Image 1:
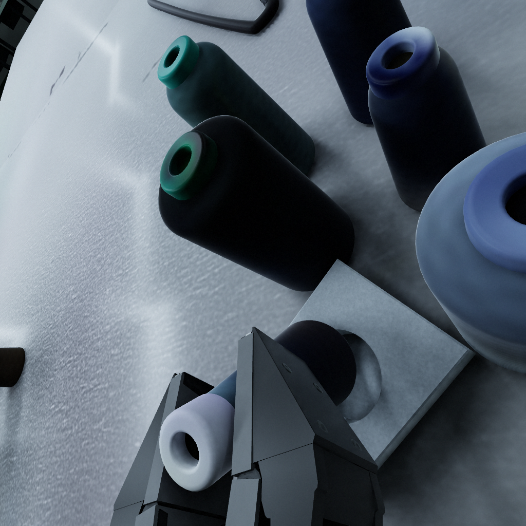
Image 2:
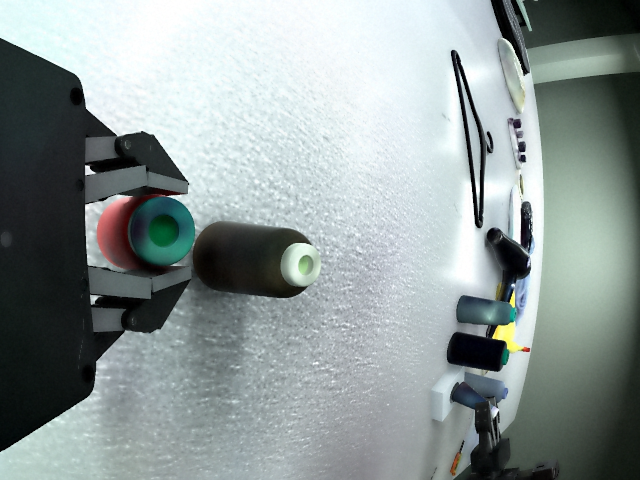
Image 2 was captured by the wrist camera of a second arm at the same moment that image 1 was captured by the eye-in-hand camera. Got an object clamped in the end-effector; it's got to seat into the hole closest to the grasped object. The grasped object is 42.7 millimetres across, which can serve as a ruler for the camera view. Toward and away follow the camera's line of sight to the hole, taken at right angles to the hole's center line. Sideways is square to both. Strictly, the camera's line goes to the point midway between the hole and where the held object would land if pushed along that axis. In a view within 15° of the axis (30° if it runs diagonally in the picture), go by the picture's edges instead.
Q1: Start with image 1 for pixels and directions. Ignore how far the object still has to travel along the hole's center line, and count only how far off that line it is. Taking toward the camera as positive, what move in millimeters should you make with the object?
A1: 8.6 mm
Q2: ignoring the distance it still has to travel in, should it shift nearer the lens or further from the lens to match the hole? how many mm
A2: nearer the lens, 8.6 mm
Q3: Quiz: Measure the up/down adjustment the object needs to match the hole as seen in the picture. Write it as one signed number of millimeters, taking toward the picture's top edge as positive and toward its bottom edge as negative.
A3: -4.8 mm
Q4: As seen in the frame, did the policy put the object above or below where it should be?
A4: Above
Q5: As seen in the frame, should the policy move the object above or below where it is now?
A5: Below
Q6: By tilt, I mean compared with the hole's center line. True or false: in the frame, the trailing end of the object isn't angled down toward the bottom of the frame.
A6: False
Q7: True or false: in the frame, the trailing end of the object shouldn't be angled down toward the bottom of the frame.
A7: True
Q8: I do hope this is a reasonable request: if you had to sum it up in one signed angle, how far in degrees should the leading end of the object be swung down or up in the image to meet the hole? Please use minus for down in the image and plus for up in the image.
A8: -16°
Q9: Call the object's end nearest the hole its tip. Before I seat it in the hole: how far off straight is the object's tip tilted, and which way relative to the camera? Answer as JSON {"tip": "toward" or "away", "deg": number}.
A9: {"tip": "away", "deg": 7}
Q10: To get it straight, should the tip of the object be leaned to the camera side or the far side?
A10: Lean it 7° to the camera side.
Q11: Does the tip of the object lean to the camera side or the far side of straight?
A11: It leans to the far side, by 7°.
